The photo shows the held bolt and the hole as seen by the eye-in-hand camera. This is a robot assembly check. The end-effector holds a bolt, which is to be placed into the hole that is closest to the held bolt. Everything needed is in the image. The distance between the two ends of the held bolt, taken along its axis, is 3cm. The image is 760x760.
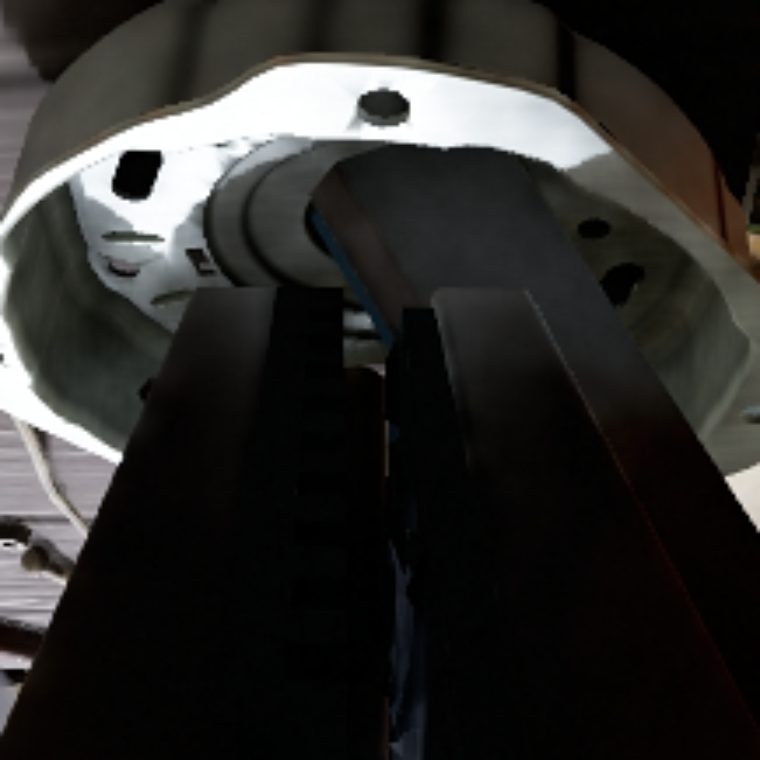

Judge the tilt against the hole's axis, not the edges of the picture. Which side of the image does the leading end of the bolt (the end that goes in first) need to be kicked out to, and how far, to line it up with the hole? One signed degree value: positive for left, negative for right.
-4.6°
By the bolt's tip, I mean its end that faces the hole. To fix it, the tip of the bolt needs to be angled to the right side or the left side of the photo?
It needs to be angled to the right side.
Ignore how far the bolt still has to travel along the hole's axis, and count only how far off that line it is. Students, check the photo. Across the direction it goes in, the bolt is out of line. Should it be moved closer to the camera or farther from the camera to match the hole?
Farther
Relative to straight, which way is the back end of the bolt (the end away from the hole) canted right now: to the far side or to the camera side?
Far side
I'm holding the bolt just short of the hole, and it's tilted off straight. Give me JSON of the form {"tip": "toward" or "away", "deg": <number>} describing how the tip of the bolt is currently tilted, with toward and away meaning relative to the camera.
{"tip": "toward", "deg": 4.6}
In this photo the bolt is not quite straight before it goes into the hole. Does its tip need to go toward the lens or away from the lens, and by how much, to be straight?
Away from the lens, 4.6°
